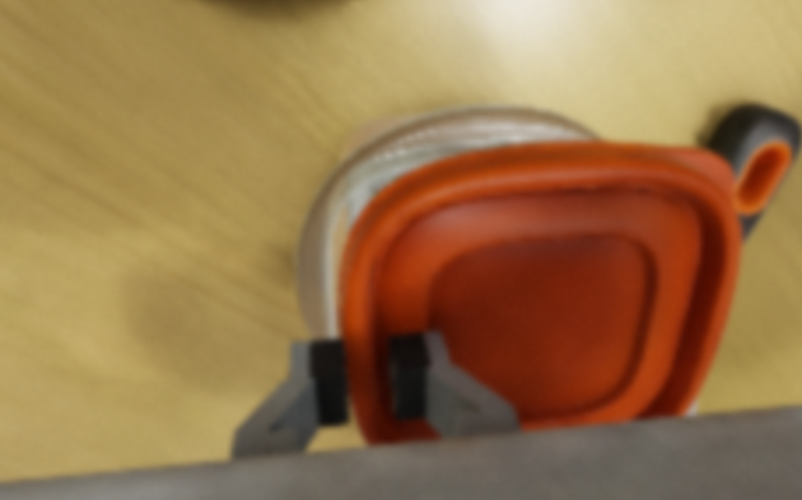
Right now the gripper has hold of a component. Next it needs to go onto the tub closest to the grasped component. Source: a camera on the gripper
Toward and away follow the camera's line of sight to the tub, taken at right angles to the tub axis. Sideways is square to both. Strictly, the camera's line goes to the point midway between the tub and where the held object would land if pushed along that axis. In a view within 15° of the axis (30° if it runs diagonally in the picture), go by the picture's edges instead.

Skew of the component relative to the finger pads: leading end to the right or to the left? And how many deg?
0°
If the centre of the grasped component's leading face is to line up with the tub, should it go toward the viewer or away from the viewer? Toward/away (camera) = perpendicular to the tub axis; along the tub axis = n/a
Away
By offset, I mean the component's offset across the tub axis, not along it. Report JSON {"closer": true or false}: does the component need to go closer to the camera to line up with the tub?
{"closer": false}
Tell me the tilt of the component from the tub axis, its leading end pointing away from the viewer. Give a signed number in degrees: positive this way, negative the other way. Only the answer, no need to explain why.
+4
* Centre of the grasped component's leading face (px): (535, 317)
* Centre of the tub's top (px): (481, 295)
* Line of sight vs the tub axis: 41°
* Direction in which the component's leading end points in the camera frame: [-0.11, -0.48, 0.87]
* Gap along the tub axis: 2.56 cm
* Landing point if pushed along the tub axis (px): (508, 269)
